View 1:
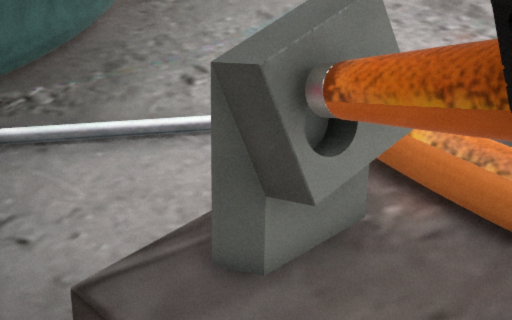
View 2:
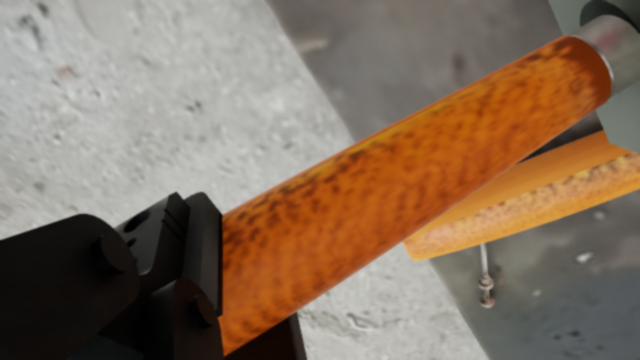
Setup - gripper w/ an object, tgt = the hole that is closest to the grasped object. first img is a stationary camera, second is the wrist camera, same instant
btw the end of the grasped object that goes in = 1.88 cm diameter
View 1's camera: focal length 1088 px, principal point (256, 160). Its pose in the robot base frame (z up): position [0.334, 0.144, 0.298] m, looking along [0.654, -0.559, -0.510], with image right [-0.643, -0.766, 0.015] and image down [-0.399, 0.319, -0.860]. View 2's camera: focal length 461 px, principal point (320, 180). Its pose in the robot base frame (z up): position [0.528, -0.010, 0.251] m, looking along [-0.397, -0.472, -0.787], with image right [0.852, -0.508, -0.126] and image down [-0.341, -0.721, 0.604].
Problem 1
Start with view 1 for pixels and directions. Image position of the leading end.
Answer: (323, 90)
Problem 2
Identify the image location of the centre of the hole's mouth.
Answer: (331, 120)
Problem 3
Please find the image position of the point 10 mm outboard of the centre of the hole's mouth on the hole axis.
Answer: (352, 123)
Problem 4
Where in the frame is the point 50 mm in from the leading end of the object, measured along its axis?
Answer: (433, 89)
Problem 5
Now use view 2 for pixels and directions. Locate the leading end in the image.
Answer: (623, 45)
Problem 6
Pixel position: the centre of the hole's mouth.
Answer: (611, 41)
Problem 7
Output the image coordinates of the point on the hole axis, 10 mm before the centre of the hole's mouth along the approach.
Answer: (576, 63)
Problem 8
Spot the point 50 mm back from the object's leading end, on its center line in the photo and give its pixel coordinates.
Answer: (435, 157)
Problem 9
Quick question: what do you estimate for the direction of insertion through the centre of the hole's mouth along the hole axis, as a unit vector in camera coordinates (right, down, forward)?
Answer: [0.85, -0.52, -0.12]
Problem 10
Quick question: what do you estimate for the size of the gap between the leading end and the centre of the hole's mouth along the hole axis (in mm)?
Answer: 5.4 mm
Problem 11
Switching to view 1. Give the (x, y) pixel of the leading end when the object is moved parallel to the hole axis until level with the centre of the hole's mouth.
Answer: (312, 89)
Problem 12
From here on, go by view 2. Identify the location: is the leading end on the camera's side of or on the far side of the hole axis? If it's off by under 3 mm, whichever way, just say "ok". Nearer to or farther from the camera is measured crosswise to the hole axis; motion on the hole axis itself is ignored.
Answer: Camera's side
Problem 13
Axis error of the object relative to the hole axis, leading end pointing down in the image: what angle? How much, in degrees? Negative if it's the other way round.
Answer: 0
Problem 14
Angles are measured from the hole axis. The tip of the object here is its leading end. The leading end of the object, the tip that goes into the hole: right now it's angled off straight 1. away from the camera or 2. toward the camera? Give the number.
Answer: 1
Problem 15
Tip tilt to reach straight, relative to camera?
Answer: 5° toward the camera.
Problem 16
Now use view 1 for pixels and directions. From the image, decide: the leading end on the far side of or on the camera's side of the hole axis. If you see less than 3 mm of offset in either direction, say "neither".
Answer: Camera's side
